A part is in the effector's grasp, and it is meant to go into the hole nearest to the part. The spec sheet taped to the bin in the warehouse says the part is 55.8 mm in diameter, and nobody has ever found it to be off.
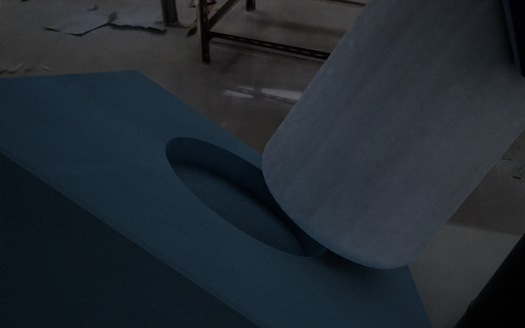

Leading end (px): (335, 202)
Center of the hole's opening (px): (249, 192)
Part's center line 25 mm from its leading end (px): (383, 141)
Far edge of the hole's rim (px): (268, 175)
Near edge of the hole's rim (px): (220, 216)
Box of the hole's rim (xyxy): [165, 137, 326, 256]
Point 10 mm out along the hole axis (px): (267, 166)
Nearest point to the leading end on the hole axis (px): (270, 161)
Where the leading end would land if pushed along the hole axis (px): (314, 231)
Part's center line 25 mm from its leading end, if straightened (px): (384, 137)
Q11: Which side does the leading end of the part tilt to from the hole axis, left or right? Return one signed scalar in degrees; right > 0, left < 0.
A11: 1
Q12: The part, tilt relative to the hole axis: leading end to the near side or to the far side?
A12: Far side
